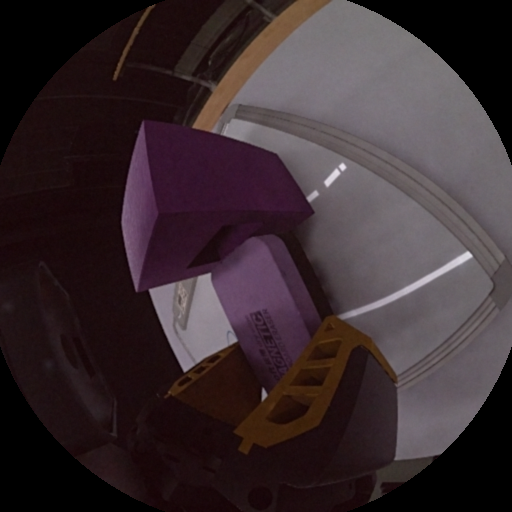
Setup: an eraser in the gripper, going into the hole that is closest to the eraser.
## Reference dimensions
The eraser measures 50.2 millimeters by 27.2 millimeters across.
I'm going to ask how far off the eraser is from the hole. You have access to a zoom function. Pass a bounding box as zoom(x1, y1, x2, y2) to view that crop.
zoom(100, 170, 340, 410)
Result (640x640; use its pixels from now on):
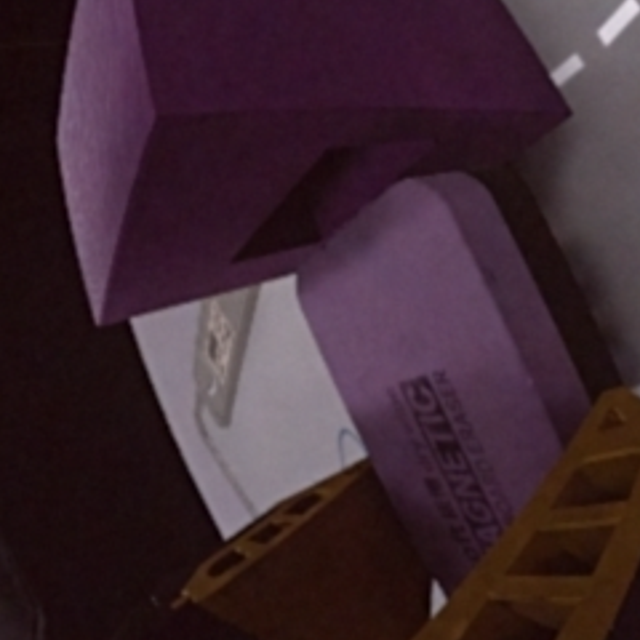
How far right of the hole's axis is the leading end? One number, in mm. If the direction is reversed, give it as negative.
12.2
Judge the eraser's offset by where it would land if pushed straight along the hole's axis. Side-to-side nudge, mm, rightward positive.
-12.2 mm
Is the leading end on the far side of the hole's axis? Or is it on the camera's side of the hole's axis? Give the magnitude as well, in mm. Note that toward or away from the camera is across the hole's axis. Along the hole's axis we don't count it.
Camera's side, 2.4 mm
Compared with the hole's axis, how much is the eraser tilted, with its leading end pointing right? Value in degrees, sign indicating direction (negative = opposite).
0
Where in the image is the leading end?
x=388, y=211
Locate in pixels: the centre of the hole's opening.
x=323, y=207
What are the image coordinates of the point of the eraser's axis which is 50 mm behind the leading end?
x=492, y=430
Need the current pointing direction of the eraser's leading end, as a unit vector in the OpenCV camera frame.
[-0.42, -0.89, 0.18]
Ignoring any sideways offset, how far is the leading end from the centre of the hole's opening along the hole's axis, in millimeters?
7.4 mm
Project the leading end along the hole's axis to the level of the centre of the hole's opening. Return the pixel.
x=374, y=181
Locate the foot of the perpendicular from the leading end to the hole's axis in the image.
x=336, y=238
